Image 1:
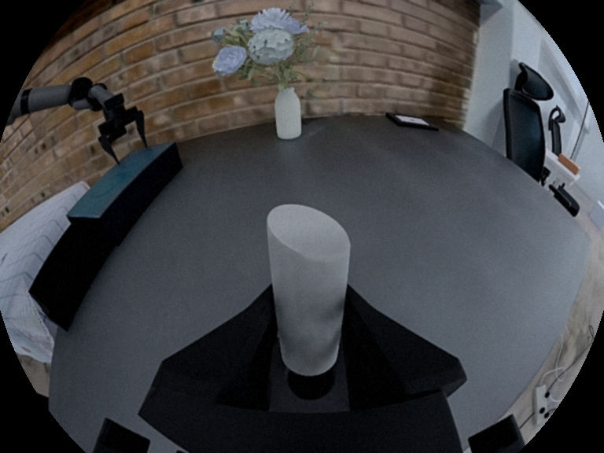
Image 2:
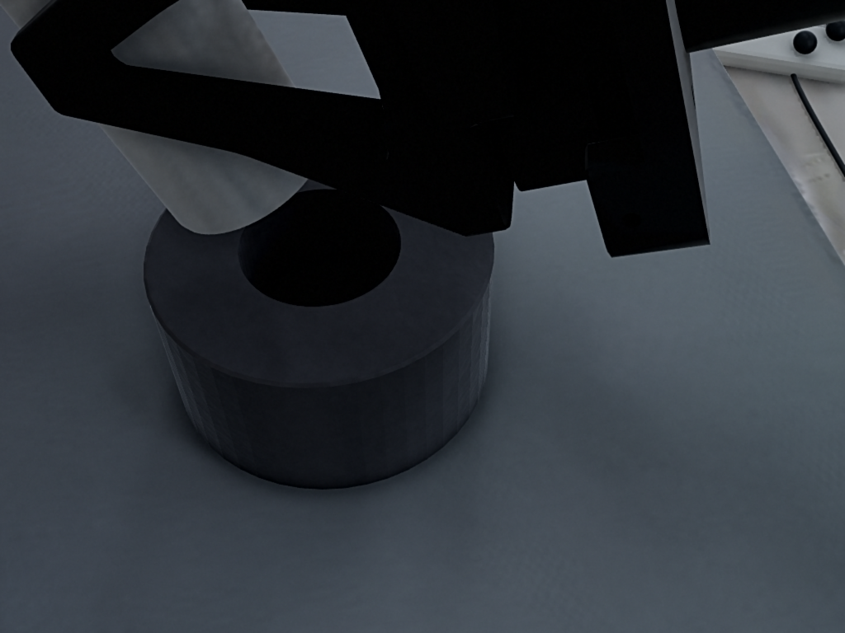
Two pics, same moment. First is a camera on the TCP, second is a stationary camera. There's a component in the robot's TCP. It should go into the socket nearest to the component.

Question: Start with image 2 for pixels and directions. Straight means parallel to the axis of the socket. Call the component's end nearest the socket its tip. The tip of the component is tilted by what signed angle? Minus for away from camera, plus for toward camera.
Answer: +8°
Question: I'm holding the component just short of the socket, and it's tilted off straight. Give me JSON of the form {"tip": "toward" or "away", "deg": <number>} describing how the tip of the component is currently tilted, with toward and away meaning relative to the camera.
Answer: {"tip": "toward", "deg": 8}
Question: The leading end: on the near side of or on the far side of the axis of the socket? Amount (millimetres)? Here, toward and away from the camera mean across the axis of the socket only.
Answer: 3.4 mm to the far side
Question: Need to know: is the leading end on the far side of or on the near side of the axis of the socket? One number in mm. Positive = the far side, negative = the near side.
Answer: 3.4
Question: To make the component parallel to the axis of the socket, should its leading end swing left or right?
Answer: Left
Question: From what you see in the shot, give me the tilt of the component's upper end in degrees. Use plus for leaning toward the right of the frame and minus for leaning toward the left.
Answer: -22°
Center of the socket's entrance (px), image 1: (310, 375)
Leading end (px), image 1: (309, 354)
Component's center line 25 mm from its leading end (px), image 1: (309, 328)
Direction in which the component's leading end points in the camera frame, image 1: [0.02, 0.93, 0.36]
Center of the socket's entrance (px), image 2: (319, 244)
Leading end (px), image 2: (250, 175)
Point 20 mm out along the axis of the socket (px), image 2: (310, 174)
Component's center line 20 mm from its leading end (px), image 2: (195, 98)
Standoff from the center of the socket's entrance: 19.2 mm
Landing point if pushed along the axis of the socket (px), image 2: (263, 242)
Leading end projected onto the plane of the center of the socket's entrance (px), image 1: (309, 359)
